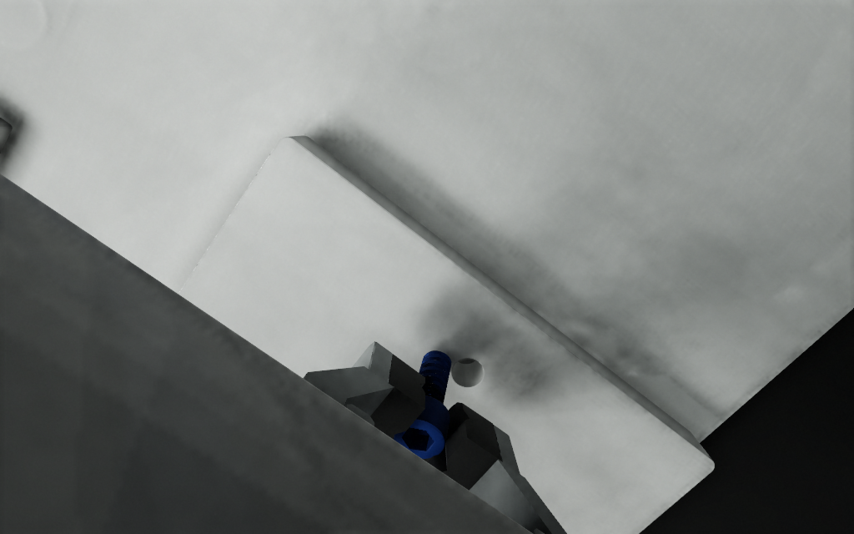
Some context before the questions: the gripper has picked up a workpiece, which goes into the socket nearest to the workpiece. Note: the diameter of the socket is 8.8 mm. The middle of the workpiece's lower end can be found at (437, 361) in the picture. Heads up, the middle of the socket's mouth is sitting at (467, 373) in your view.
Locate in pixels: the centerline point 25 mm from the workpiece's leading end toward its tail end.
(420, 430)

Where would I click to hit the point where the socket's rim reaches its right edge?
(483, 373)

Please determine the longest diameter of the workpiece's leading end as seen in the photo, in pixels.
29 px

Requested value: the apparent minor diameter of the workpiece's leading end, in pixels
23 px

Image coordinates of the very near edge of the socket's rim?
(467, 358)

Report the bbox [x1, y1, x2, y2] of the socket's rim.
[452, 358, 483, 387]

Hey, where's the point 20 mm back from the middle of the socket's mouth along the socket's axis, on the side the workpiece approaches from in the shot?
(470, 414)

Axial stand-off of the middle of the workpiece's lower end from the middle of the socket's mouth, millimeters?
2.1 mm

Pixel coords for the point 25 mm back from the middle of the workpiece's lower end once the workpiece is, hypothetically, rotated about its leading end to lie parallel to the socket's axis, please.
(434, 413)

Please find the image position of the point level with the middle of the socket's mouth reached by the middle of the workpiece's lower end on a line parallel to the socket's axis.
(437, 357)

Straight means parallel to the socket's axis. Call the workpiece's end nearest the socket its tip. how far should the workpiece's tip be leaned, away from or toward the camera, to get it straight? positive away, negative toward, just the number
+11°

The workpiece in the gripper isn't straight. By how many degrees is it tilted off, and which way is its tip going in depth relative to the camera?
11°, tip toward the camera

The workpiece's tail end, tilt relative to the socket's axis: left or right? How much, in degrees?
left, 8°

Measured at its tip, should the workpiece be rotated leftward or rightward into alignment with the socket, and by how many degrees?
Leftward, 8°

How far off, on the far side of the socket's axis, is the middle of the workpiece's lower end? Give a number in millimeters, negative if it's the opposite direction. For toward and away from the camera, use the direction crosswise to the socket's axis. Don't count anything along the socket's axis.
-4.8

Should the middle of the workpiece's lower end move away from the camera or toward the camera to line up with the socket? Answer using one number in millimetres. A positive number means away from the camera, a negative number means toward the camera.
4.8
